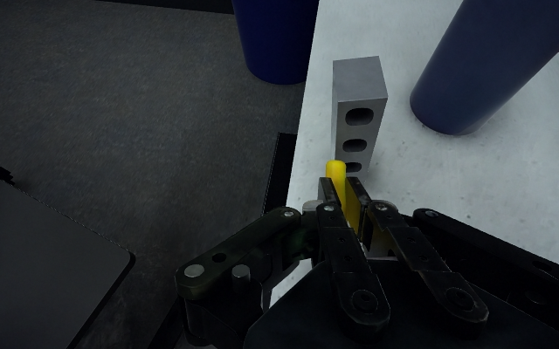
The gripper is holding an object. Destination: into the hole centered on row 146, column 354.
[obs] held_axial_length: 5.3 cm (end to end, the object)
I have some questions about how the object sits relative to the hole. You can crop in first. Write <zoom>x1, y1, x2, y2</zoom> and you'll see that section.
<zoom>280, 120, 390, 230</zoom>
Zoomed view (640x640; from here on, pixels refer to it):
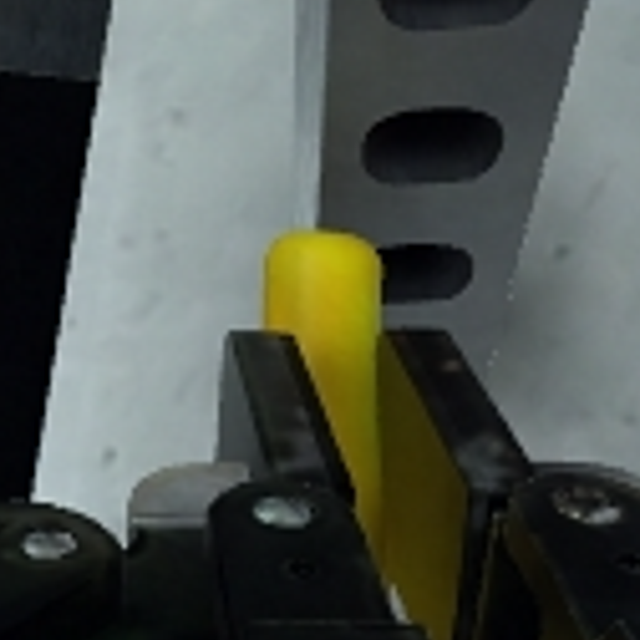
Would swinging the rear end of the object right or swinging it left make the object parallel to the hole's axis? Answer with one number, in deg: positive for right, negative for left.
+6
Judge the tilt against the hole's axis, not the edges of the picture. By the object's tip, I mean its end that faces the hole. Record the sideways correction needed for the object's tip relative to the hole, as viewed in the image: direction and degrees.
Left, 6°
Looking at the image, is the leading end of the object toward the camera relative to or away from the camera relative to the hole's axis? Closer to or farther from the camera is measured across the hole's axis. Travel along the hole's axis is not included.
Away
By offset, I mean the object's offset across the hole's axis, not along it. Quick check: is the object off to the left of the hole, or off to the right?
It's off to the left.
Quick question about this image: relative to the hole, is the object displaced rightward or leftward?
It's displaced leftward.
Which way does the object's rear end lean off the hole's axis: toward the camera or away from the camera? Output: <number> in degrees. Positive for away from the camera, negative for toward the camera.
+12
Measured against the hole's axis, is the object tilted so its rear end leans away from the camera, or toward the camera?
Away
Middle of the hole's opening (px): (430, 149)
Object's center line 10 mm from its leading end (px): (322, 328)
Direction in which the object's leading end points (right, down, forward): [0.06, -0.96, 0.27]
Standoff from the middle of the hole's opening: 6.0 mm
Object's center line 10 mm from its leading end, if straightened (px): (330, 320)
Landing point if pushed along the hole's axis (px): (318, 193)
